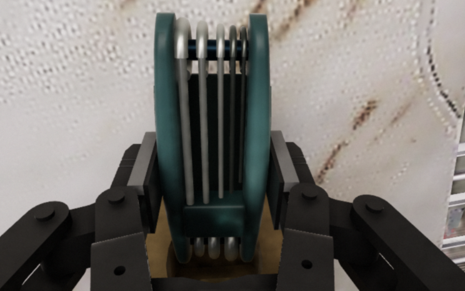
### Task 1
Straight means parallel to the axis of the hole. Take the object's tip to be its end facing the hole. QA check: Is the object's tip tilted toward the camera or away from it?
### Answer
The tip is tilted 5.0° away from the camera.
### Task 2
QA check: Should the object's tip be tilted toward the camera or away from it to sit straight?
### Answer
The tip should be tilted 5.0° toward the camera.
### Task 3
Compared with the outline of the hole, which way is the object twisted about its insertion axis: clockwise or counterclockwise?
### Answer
It's twisted clockwise.
